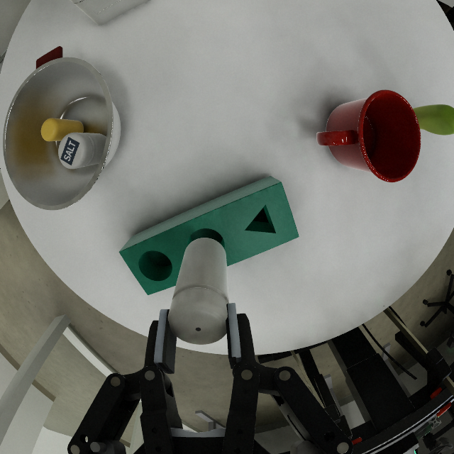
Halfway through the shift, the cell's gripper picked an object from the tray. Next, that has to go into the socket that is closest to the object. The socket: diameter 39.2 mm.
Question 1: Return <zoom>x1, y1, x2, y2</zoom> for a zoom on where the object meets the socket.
<zoom>80, 170, 270, 360</zoom>
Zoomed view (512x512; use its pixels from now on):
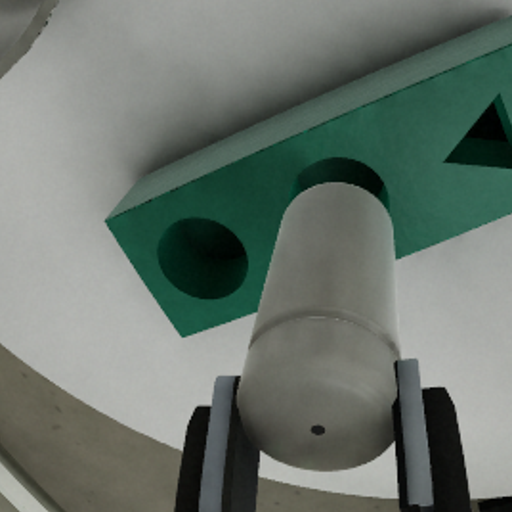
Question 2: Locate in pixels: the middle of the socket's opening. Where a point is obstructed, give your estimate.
(338, 205)
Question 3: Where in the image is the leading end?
(337, 230)
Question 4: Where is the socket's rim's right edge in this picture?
(389, 209)
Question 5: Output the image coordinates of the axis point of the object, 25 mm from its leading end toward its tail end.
(333, 272)
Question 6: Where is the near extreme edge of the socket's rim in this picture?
(342, 157)
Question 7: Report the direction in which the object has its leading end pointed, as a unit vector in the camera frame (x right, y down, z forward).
[-0.03, -0.38, 0.92]
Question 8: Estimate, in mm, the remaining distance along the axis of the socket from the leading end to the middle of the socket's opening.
33 mm
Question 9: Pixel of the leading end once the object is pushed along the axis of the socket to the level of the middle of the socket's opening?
(340, 190)
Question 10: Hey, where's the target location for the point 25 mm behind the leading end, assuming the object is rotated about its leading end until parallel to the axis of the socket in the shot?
(334, 269)
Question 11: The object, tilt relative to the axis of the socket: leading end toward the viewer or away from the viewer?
toward
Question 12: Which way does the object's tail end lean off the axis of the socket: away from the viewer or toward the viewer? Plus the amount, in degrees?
away, 2°
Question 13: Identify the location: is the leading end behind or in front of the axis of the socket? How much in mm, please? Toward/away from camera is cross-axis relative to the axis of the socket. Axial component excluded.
in front, 6 mm
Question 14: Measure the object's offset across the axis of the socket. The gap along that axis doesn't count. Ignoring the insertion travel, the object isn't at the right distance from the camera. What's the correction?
Move it farther from the camera.
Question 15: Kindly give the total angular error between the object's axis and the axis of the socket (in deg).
2°
